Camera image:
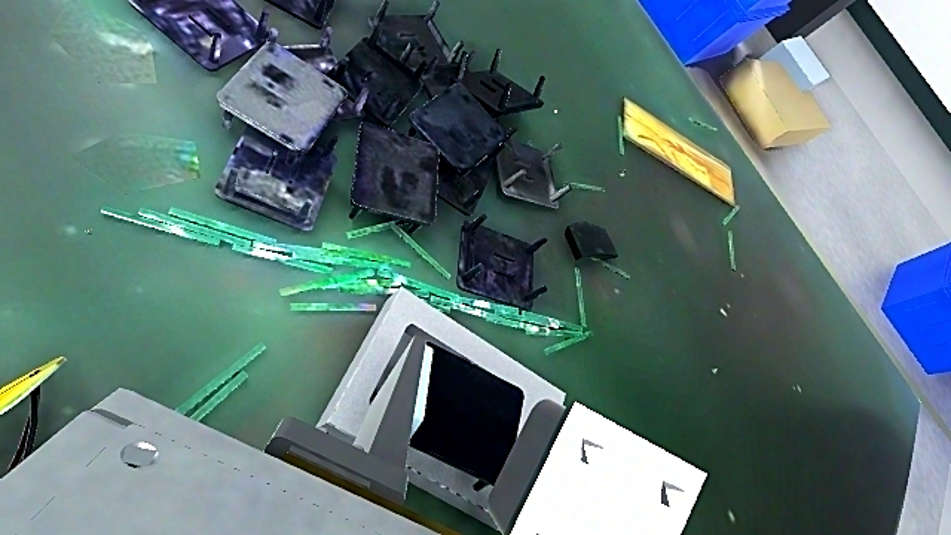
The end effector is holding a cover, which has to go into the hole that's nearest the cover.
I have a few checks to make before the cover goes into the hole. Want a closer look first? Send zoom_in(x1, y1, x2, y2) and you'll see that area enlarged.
zoom_in(240, 215, 560, 535)
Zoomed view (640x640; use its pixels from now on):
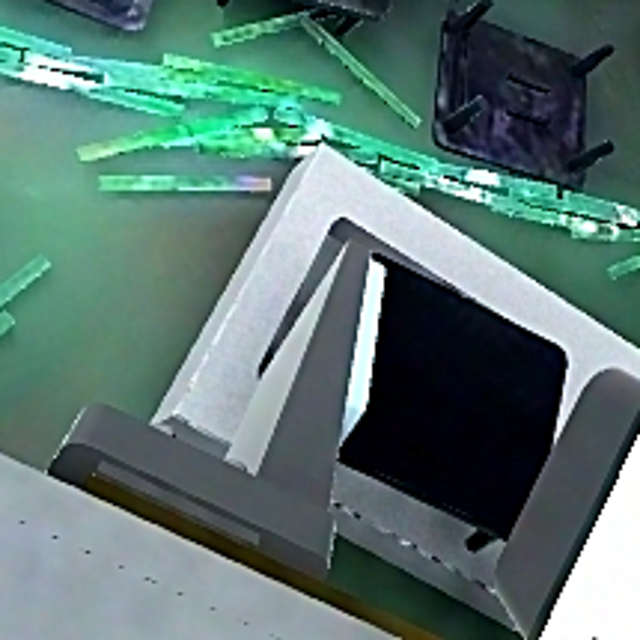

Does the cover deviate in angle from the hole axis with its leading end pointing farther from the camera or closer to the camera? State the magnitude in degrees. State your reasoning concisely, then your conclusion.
Leading end at (404,429)
10 mm back along its center line: (426,405)
If it were straight, that would be at (430,420)
The difference has a component of 2.8 px farther from the camera
At about 4.98 px/mm, that's 2.8 / 4.98 = 0.6 mm
Its rear end leans asin(0.6 / 10) = 3° that way, so its leading end points closer to the camera
Answer: Closer, 3 deg

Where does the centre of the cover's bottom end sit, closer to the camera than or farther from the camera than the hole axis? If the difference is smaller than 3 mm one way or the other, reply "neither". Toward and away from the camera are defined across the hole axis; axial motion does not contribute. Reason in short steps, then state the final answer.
Leading end at (404,429), hole at (395,350)
Gap along the axis ≈ 8.3 mm
Pushed straight in, it lands at (384,435)
Its miss has a component of 38.4 px closer to the camera
Scale that way ≈ 4.62 px/mm
Offset = 38.4 / 4.62 = 8.3 mm
Answer: Closer

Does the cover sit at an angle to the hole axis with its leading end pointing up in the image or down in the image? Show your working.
Leading end at (404,429)
10 mm back along its center line: (426,405)
If it were straight, that would be at (430,420)
The difference has a component of 15.2 px up in the image
At about 5.86 px/mm, that's 15.2 / 5.86 = 2.6 mm
Its rear end leans asin(2.6 / 10) = 15° that way, so its leading end points down in the image
Answer: Down

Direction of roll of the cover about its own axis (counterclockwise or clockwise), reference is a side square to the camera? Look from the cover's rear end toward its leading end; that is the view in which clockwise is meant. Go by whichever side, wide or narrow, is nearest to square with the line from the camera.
Counterclockwise

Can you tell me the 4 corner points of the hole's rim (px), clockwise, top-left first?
(337,211), (517,325), (456,498), (251,380)

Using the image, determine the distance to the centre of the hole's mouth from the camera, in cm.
20.9 cm
